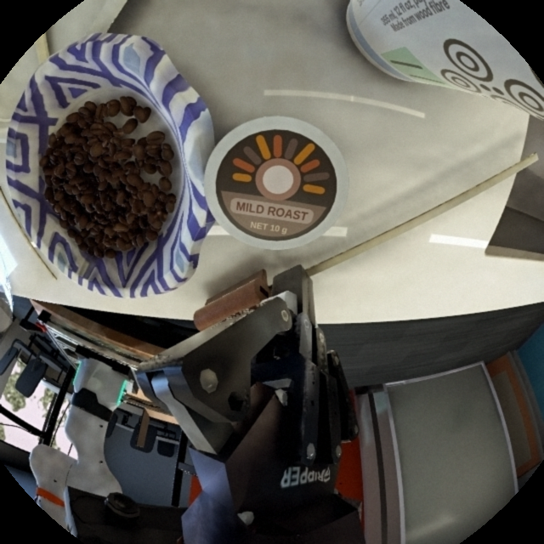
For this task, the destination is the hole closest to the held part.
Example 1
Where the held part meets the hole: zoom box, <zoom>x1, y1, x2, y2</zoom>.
<zoom>210, 250, 310, 350</zoom>
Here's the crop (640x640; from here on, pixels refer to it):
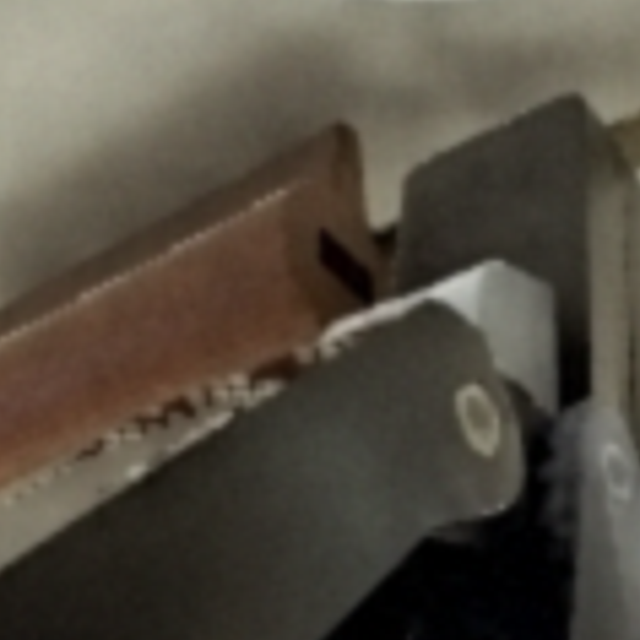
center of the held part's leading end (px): (384,253)
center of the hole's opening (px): (346,268)
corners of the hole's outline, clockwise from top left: (319,224), (373,275), (372,311), (317,260)
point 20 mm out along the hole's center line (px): (515,185)
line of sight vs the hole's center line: 62°
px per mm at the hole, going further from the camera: 4.7
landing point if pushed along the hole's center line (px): (382,254)

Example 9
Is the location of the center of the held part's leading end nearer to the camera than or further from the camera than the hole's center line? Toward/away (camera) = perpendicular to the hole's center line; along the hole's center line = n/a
further

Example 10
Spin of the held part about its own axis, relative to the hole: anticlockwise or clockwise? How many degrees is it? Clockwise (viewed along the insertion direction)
Hard to tell from this view: probably between 44° clockwise and 0°. I'd look again from closer, or from another side.

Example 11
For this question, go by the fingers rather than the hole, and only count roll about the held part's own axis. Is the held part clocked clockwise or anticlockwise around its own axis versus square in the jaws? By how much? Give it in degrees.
Can't tell exactly from this view: somewhere between 58° clockwise and 13° clockwise. I'd look again from closer, or from another side.
